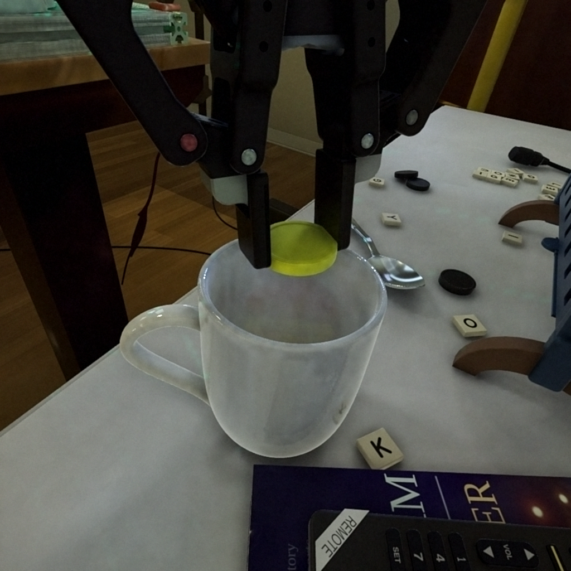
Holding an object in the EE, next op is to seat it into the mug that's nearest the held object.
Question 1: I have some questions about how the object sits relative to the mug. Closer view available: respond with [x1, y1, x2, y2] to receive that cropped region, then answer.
[140, 120, 450, 430]
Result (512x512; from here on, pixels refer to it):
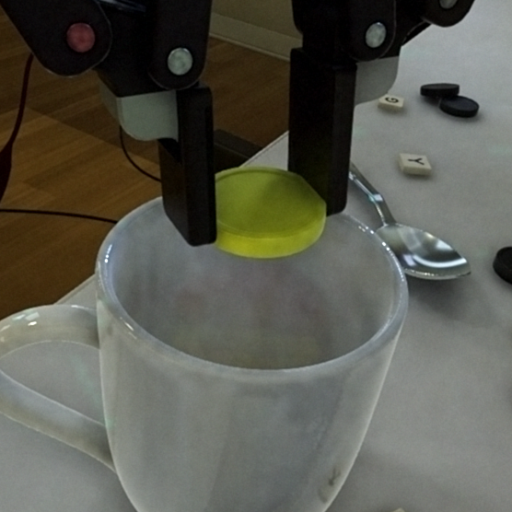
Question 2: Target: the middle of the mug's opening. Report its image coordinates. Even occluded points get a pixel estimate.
[254, 263]
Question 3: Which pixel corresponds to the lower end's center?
[259, 218]
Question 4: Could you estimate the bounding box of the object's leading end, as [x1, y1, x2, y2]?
[194, 183, 323, 258]
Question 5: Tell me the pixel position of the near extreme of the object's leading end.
[253, 258]
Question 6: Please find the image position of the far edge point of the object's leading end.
[263, 184]
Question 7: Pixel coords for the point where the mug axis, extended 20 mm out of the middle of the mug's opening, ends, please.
[263, 198]
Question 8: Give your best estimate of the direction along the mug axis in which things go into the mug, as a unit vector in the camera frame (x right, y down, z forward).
[-0.10, 0.78, 0.62]
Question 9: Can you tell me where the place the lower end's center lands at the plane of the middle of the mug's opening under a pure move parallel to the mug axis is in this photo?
[253, 261]
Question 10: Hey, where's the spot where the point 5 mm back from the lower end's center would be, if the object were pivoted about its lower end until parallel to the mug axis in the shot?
[261, 201]
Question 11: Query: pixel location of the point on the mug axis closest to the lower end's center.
[260, 220]
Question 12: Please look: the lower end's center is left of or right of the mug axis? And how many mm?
left, 0.3 mm
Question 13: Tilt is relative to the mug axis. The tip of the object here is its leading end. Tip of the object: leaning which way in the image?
Right
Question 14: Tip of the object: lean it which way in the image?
Left
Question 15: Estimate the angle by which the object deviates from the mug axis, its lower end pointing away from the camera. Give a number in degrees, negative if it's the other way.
2
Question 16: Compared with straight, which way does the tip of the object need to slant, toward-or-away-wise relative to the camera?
Toward the camera
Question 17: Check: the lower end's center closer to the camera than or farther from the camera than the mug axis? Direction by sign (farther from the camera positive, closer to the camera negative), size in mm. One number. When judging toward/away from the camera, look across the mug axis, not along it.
0.6
